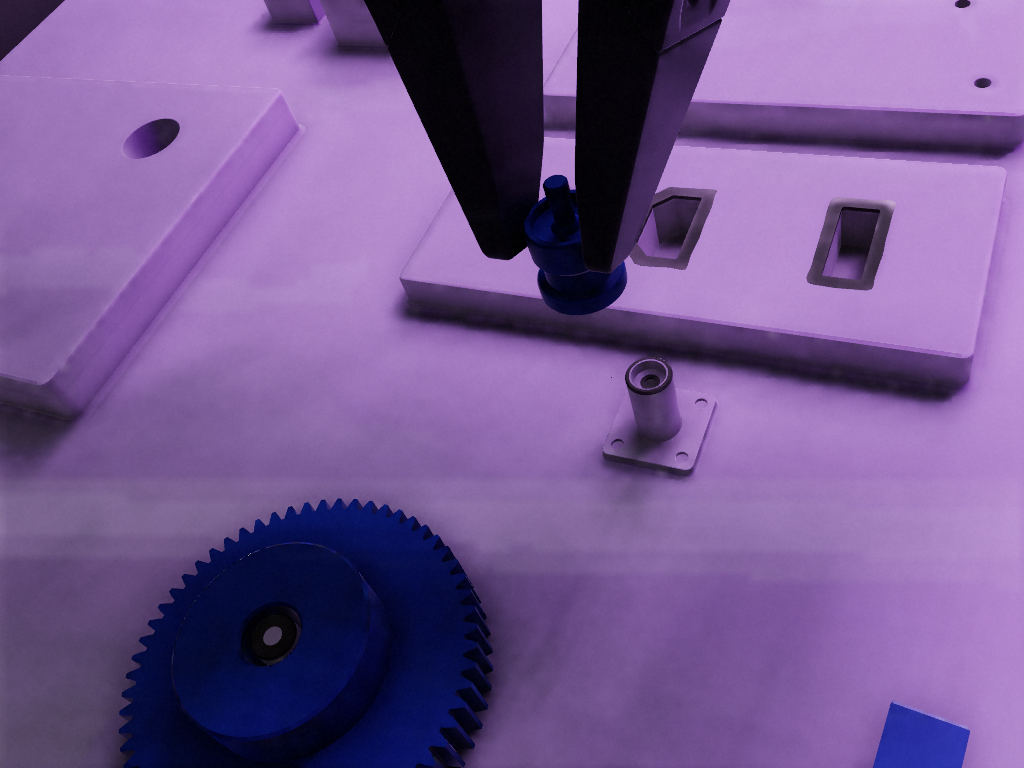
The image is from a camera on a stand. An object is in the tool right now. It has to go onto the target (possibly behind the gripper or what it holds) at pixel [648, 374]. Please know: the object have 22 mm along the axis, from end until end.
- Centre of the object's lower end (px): [584, 285]
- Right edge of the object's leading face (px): [627, 273]
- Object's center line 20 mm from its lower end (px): [557, 192]
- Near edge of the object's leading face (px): [591, 316]
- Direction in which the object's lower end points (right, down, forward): [0.25, 0.62, 0.74]
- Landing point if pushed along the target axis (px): [604, 358]
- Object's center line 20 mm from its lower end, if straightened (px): [559, 193]

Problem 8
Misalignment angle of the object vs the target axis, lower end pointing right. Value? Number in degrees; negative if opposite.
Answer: 1

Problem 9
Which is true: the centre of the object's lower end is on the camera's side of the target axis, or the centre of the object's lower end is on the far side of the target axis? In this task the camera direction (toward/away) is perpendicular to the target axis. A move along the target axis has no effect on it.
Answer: Far side

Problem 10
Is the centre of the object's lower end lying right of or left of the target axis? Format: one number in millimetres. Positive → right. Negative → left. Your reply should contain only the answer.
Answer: -6.9

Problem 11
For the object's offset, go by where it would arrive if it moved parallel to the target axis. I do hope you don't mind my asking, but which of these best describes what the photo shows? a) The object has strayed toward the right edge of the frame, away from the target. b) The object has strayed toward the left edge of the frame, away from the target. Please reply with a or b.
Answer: b

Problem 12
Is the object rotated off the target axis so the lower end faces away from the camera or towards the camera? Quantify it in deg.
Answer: Towards, 1°
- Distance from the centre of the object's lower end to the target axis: 9.1 mm
